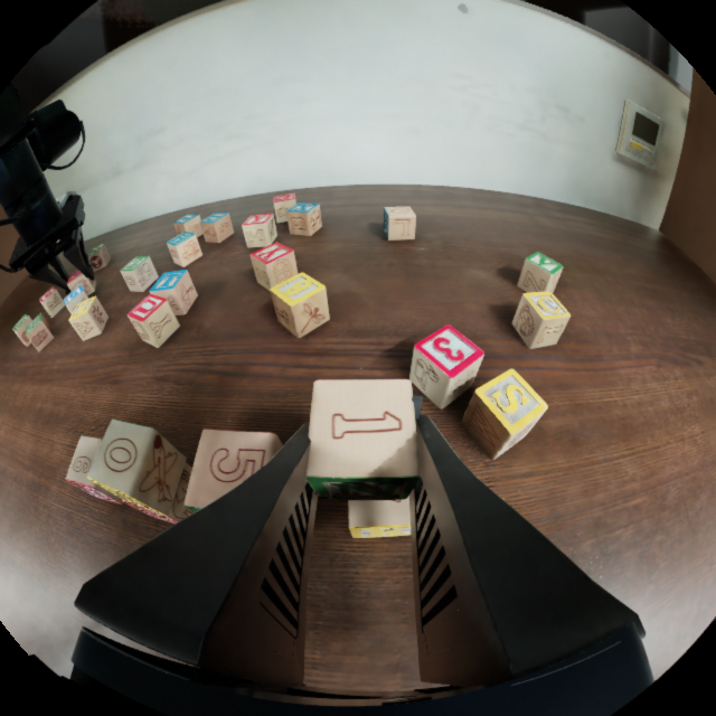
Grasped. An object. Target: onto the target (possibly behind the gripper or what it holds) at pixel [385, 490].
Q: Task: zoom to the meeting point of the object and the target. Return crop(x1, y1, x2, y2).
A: crop(270, 400, 490, 620)
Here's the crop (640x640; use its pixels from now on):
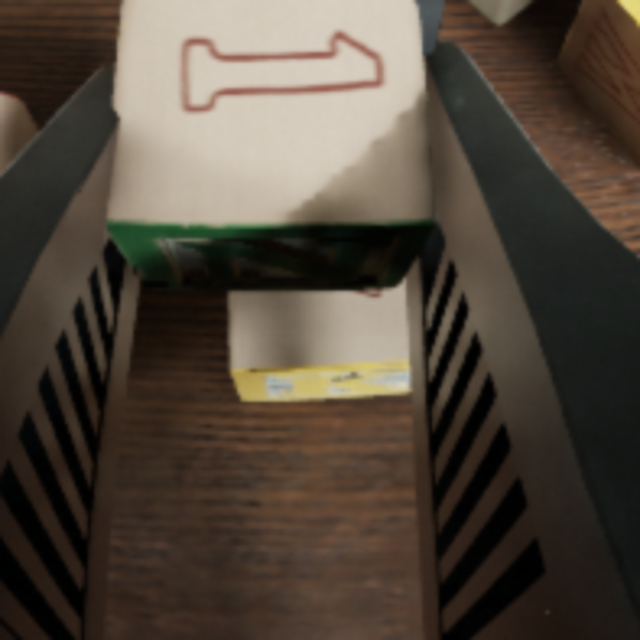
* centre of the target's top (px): (337, 263)
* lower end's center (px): (272, 173)
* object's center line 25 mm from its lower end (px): (269, 91)
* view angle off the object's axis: 18.6°
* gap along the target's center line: 18.7 mm
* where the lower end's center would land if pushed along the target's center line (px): (275, 223)

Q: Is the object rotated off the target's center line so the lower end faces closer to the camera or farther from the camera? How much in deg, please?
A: farther, 4.0°

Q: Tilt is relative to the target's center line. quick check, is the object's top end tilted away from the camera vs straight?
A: no

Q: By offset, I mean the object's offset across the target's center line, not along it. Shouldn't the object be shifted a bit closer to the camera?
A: Yes

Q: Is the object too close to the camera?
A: No.

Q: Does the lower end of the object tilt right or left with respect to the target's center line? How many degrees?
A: left, 0.9°

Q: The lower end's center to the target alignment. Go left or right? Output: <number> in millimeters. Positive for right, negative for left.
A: +8.7

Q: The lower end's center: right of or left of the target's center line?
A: left

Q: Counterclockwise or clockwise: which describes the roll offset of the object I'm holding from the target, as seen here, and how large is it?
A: Clockwise, 1.9°.

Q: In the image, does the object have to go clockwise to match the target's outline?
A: No.
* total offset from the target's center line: 10.5 mm
